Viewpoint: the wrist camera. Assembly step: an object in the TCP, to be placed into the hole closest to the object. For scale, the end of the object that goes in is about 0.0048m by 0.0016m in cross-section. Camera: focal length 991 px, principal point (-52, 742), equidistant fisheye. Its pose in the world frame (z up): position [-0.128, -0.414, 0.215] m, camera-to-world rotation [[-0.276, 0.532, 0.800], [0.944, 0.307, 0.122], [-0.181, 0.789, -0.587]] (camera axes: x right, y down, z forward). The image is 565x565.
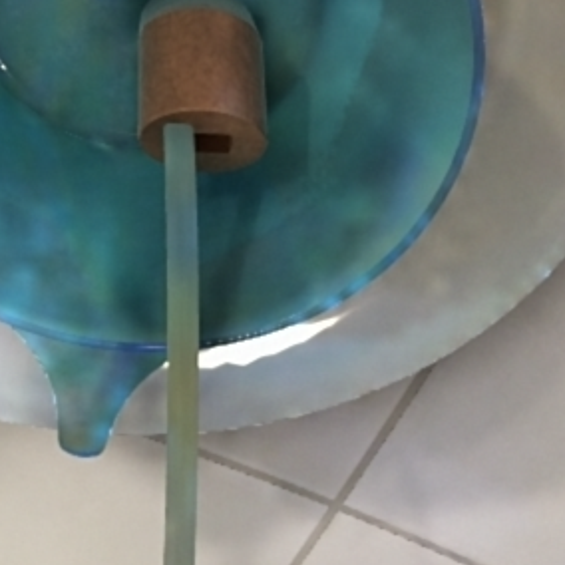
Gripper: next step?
Swing the object's back end 7.3 deg closer to the camera, pivoting on its leading end. Turn it 6.3 deg counterclockwise, as seen from its back end. Shift the object 3.9 mm right and 6.6 mm farther from the camera. Then guide it straight in.
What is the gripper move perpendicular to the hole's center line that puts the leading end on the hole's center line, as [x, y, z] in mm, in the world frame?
[3.0, 5.6, -4.3]
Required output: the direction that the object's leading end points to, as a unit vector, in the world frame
[-0.69, -0.30, -0.66]
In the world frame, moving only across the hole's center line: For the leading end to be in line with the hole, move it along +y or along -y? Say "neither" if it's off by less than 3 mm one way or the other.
+y
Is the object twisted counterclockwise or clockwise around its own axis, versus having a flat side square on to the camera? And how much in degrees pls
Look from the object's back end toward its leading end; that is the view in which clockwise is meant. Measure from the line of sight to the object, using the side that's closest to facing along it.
Unclear from this view: somewhere between 31.0 deg clockwise and 0.0 deg. I'd look again from closer, or from another side.
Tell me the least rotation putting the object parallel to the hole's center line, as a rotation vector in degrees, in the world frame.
[4, -6, -1]
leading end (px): (178, 125)
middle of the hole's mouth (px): (202, 143)
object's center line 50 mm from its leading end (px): (180, 425)
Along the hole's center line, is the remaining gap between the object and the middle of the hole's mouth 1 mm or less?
yes
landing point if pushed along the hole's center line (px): (178, 121)
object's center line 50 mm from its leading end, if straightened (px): (174, 417)
